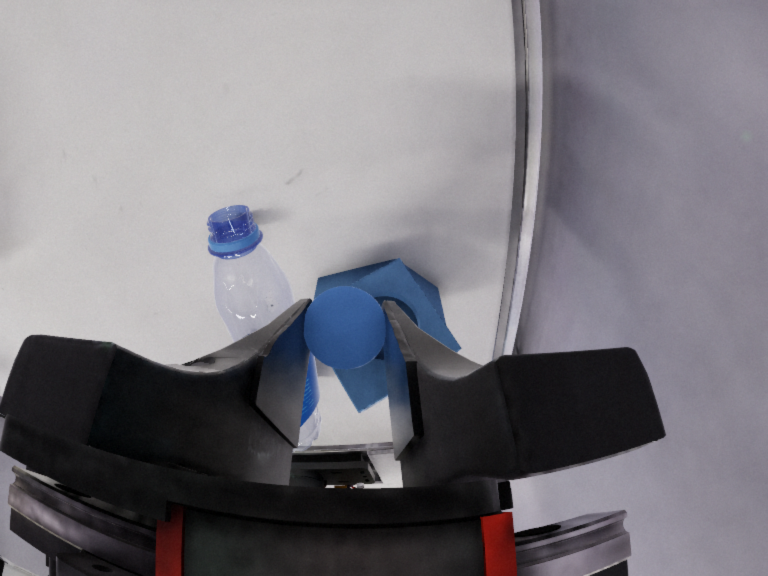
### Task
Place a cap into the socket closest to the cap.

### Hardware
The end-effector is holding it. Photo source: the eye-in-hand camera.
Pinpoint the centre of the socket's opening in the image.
(384, 324)
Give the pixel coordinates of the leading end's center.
(346, 329)
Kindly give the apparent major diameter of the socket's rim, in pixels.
71 px
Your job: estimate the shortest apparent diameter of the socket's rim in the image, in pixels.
68 px
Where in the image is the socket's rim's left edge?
(348, 324)
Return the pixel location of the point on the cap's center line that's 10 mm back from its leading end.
(344, 327)
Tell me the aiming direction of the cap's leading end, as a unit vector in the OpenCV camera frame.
[-0.01, 0.19, 0.98]
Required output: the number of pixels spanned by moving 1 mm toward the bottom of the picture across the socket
1.9
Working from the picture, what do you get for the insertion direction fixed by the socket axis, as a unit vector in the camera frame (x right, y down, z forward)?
[-0.02, 0.37, 0.93]
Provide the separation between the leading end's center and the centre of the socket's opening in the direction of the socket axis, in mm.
33.0 mm
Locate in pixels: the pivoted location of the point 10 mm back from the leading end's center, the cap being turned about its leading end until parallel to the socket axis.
(344, 322)
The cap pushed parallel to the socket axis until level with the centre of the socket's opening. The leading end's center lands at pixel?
(352, 345)
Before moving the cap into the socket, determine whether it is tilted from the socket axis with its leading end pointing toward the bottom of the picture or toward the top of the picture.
Up
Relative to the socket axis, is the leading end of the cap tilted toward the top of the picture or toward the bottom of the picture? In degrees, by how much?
Up, 11°
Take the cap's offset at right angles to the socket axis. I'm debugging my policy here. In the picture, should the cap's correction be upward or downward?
Upward
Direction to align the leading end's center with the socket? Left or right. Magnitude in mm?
Right, 15.9 mm
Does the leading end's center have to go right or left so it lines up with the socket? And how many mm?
Right, 15.9 mm
